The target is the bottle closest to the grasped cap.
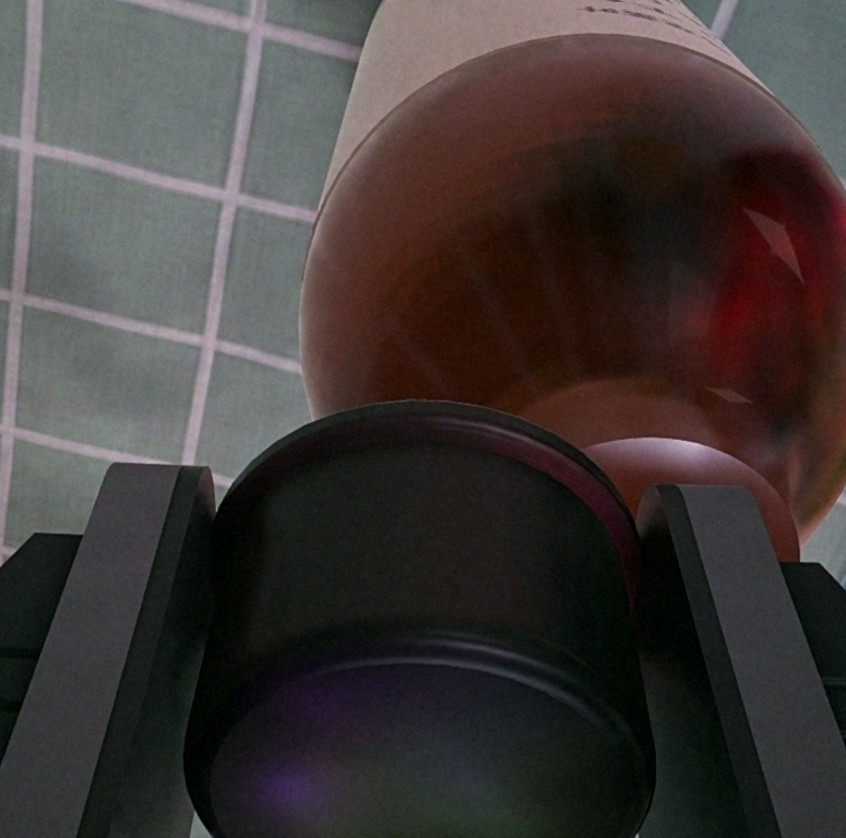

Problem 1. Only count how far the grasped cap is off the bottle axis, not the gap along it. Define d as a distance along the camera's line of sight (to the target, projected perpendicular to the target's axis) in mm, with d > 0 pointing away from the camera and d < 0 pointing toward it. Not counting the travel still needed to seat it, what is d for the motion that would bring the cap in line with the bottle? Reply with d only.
4.9
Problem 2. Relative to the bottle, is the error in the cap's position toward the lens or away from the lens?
Toward the lens
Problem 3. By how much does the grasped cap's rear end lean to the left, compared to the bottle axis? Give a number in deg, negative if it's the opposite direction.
1
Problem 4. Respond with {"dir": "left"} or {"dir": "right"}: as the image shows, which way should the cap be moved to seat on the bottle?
{"dir": "right"}
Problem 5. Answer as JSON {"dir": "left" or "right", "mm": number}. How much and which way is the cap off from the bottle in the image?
{"dir": "left", "mm": 16.6}
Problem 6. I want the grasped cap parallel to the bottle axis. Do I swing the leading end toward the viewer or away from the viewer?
Away
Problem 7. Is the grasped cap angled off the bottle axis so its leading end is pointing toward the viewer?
Yes
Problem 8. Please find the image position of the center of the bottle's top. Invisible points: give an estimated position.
[635, 576]
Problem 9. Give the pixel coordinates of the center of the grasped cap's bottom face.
[423, 572]
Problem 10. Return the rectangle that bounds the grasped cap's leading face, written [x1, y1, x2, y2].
[210, 397, 639, 713]
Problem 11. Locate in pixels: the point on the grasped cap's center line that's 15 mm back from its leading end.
[419, 728]
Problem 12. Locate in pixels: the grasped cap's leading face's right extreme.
[641, 555]
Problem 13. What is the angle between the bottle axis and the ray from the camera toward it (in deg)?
39
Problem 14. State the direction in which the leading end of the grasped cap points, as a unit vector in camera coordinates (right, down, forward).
[0.04, -0.59, 0.81]
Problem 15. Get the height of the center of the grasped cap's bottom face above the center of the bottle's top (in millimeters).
3.4
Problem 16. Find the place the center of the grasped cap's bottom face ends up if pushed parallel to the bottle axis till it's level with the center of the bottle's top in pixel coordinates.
[424, 546]
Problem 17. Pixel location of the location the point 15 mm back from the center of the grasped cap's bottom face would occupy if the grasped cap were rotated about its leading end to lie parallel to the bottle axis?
[419, 711]
